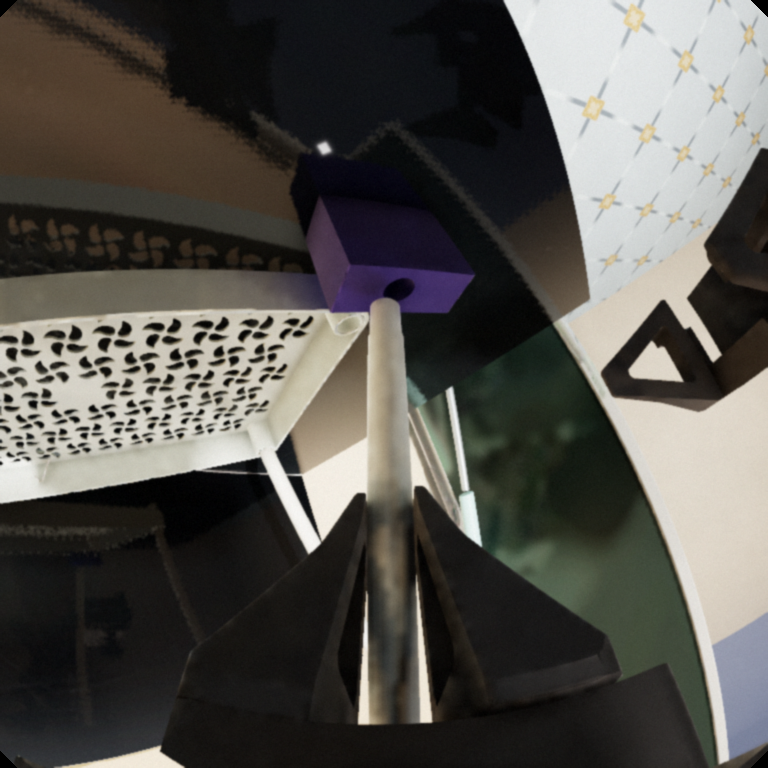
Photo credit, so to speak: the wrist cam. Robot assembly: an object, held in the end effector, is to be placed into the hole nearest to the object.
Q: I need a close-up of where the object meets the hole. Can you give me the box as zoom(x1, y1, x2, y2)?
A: zoom(310, 260, 480, 430)
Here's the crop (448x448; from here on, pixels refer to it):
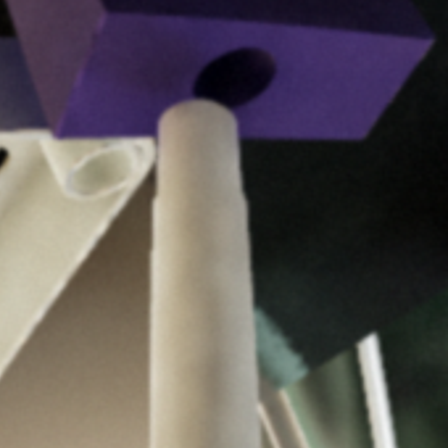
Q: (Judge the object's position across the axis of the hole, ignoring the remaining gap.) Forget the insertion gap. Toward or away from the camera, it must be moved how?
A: Away from the camera
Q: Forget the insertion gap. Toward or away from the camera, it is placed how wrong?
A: Too much toward the camera
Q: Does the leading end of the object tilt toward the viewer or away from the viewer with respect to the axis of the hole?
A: away
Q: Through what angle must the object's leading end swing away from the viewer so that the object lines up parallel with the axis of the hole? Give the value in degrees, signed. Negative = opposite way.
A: -10
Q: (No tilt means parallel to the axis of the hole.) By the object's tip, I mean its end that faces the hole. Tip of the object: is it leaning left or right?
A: Right.
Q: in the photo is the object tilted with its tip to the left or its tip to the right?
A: right
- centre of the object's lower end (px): (197, 123)
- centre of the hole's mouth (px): (234, 79)
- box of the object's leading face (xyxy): [158, 95, 236, 148]
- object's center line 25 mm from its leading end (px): (200, 246)
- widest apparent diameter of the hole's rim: 88 px
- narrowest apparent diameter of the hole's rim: 54 px
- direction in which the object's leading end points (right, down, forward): [-0.02, -0.86, 0.52]
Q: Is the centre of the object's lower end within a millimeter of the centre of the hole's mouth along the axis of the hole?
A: no
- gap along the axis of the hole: 9.8 mm
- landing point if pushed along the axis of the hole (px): (178, 81)
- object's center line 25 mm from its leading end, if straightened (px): (253, 245)
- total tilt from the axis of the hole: 19°
